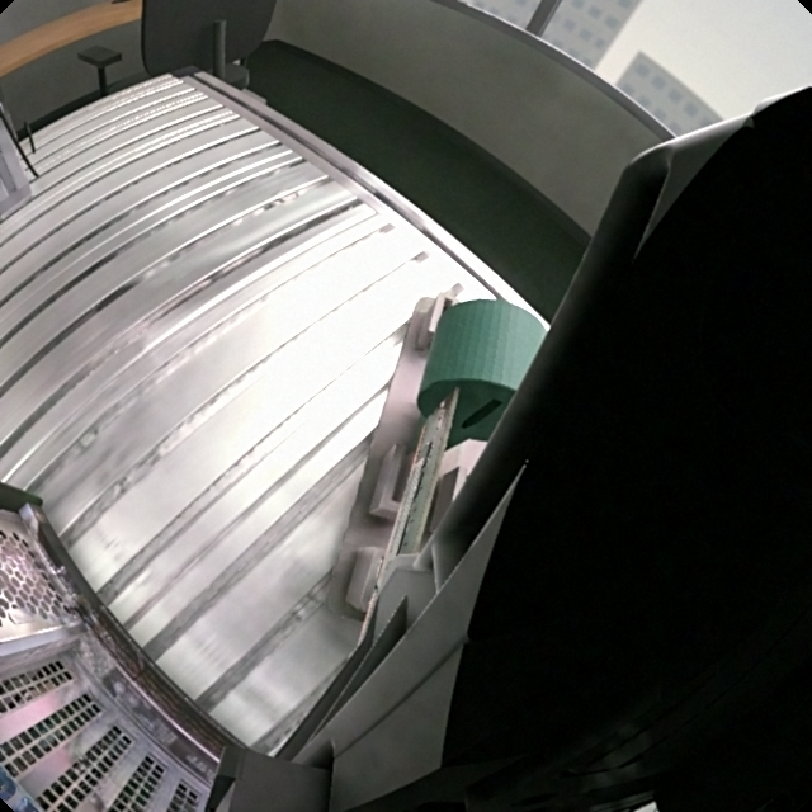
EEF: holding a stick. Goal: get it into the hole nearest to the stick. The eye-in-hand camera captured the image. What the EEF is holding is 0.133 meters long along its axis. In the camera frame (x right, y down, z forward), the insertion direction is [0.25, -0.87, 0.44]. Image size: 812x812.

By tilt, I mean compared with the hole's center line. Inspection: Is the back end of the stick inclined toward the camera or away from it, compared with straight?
The back end is inclined 6° toward the camera.

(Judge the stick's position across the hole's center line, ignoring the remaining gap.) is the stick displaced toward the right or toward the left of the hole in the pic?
toward the left

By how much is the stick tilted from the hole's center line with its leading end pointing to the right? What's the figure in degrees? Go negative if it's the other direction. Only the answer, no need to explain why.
1

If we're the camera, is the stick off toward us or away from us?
toward us
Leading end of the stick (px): (441, 405)
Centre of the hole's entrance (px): (479, 415)
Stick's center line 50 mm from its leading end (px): (407, 525)
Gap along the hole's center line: 2 mm
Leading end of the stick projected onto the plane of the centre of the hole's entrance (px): (442, 400)
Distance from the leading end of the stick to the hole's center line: 17 mm
